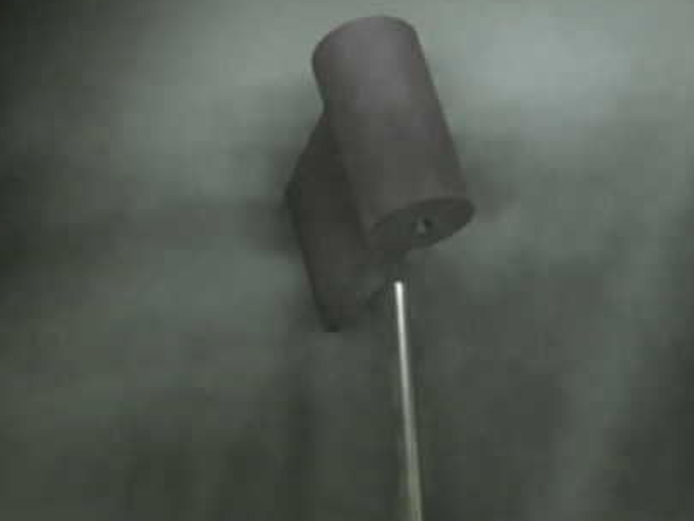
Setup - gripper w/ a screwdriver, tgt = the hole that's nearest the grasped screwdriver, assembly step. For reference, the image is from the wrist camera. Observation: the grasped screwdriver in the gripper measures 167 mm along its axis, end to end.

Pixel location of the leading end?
x=397, y=283
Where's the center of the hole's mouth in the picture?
x=420, y=225
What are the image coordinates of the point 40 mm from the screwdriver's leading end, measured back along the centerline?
x=412, y=480
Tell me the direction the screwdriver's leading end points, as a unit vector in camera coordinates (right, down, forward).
[-0.10, -0.96, 0.28]
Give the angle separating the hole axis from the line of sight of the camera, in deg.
67 deg
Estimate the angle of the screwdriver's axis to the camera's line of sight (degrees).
67 deg
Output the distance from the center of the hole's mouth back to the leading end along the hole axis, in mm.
7.1 mm
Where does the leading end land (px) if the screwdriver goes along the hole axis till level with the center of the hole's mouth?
x=387, y=251
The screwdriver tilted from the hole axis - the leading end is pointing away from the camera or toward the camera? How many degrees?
away, 4 deg
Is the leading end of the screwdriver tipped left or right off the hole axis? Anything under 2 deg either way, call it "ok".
right
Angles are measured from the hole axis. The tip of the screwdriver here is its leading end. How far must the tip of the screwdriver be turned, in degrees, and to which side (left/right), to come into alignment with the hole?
12 degrees, left
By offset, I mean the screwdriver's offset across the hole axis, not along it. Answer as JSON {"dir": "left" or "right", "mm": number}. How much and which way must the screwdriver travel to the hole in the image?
{"dir": "right", "mm": 7.8}
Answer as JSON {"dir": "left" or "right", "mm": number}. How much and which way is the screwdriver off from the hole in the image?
{"dir": "left", "mm": 7.8}
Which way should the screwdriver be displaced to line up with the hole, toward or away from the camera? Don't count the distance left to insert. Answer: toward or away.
toward
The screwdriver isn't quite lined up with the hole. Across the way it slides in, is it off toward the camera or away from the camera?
away
